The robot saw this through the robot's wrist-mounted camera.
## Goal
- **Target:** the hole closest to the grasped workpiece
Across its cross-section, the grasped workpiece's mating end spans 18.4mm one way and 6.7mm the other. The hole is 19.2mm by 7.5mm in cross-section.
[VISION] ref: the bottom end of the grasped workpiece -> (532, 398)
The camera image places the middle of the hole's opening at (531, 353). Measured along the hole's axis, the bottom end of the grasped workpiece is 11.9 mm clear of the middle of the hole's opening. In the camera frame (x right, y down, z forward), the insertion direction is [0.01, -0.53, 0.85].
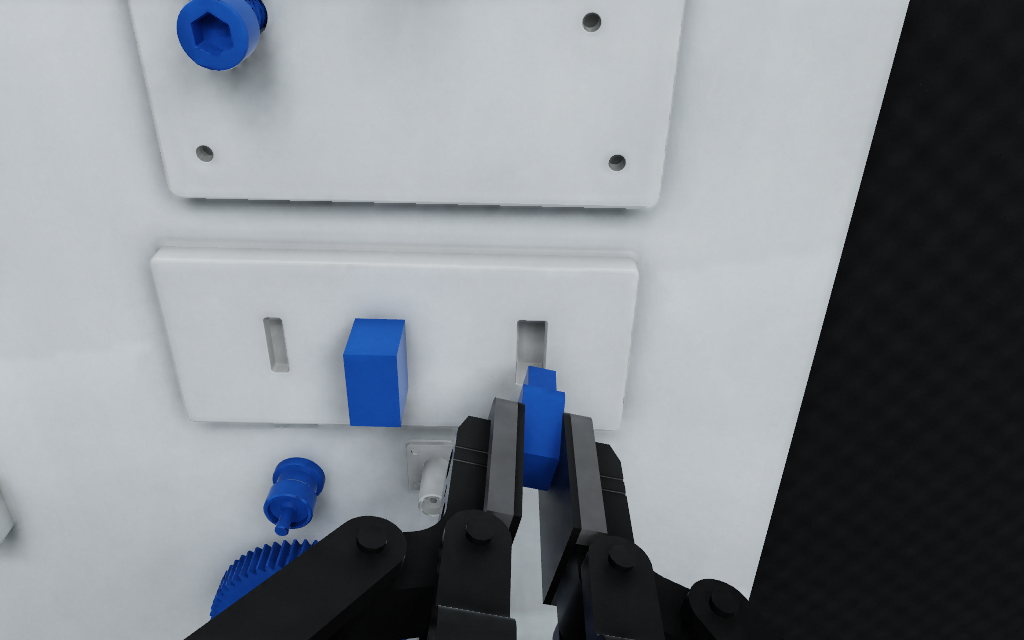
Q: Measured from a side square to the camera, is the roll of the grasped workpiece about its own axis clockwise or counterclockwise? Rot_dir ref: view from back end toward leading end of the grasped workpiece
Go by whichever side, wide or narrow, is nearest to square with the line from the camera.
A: clockwise
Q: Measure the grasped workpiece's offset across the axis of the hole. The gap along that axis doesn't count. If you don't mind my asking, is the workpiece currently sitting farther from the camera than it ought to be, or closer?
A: farther
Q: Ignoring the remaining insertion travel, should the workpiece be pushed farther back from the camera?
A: No.
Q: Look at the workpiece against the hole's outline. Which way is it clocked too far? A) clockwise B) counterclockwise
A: A
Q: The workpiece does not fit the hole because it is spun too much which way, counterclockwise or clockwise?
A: clockwise
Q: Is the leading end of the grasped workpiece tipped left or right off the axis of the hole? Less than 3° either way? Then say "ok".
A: ok
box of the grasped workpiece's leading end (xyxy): [510, 365, 556, 428]
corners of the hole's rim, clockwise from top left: (516, 321), (547, 321), (545, 384), (516, 384)
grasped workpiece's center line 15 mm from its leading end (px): (533, 438)
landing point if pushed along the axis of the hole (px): (532, 369)
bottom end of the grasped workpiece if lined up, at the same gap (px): (532, 381)
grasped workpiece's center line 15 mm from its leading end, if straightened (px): (533, 438)
